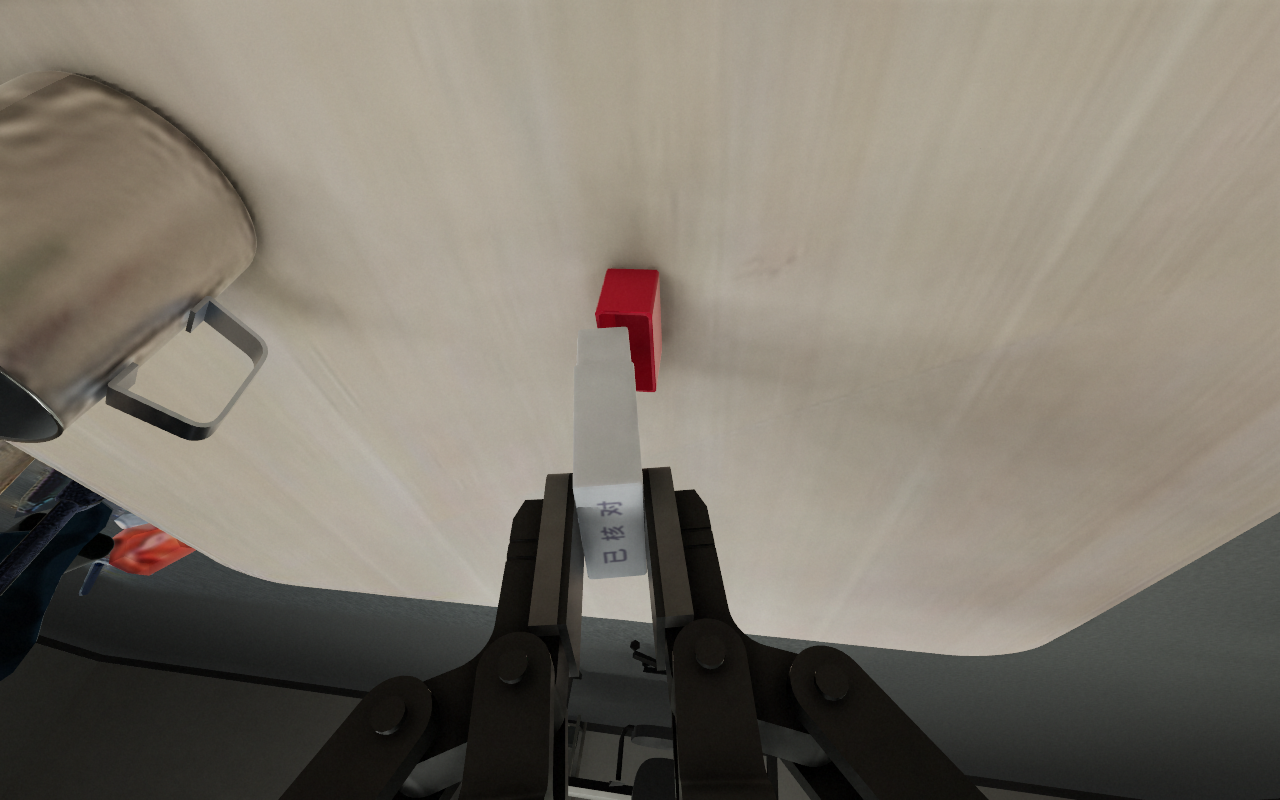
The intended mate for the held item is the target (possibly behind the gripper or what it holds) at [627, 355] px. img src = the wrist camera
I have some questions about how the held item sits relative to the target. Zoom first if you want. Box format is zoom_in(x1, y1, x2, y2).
zoom_in(450, 240, 860, 650)
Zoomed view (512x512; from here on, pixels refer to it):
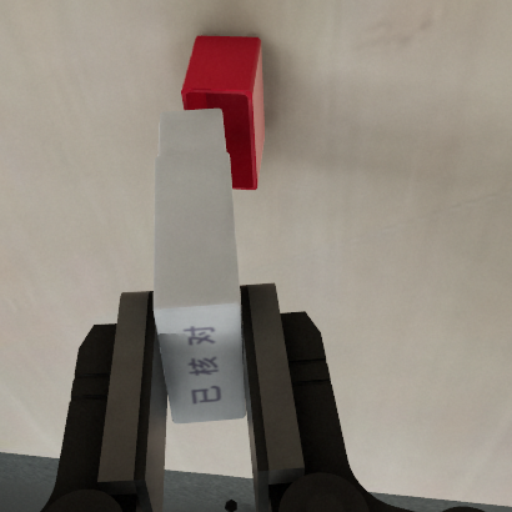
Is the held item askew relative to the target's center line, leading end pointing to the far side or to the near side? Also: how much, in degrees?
Far side, 14°
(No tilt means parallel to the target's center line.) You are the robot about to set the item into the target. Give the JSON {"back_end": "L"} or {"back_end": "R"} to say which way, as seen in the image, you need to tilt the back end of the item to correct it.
{"back_end": "L"}
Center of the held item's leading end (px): (196, 168)
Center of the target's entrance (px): (221, 143)
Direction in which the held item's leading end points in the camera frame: [-0.07, -0.62, 0.78]
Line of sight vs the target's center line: 47°
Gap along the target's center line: 9.6 mm
